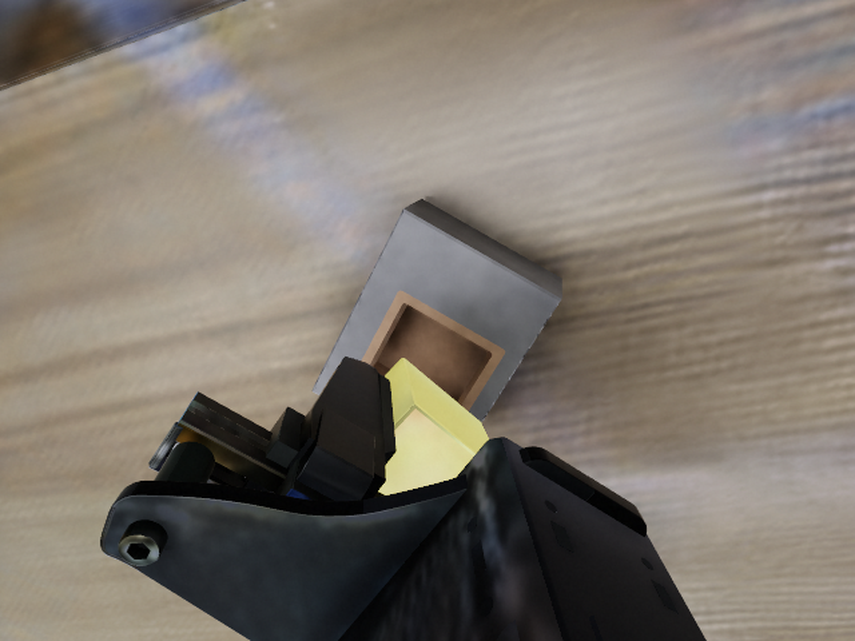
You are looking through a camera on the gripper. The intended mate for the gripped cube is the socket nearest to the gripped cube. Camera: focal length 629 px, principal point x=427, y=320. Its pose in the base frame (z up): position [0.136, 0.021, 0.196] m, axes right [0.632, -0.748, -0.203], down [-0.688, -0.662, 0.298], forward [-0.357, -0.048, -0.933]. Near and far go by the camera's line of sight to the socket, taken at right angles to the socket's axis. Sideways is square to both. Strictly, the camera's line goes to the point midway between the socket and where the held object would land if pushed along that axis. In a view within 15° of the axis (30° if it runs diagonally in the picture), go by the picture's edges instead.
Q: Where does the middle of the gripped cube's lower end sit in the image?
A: x=406, y=429
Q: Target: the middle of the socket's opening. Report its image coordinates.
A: x=424, y=368
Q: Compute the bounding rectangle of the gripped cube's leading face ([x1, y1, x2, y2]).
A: [327, 355, 482, 498]
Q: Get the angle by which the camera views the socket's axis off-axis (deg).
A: 25
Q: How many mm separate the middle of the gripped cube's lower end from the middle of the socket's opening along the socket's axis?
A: 27.4 mm
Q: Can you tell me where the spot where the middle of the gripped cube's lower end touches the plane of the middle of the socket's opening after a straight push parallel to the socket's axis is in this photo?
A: x=427, y=387
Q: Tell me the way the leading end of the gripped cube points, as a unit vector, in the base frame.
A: [-0.24, 0.22, -0.95]
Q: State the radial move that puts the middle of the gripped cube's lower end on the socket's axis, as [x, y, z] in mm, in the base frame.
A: [4.1, 4.6, 0.0]
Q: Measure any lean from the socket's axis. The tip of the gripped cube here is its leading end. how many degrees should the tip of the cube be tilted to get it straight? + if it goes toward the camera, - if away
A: +11°
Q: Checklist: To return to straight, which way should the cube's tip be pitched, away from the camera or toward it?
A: The tip should be pitched 11° toward the camera.
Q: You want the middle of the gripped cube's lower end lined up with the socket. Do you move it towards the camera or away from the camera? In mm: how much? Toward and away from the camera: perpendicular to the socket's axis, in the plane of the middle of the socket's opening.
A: 5.1 mm towards
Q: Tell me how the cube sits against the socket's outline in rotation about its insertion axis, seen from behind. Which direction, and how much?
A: Clockwise, 15 degrees
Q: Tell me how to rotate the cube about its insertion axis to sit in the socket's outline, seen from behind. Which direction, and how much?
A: Counterclockwise, 15 degrees
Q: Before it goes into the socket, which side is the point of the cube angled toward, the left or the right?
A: It's angled toward the left.
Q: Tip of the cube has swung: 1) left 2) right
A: 1
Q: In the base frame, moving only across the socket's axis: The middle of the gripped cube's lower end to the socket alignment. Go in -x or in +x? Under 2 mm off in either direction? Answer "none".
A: +x
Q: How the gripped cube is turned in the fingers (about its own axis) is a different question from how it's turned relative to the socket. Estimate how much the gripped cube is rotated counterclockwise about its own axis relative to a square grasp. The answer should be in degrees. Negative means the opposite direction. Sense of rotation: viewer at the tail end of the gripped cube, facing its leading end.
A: -8
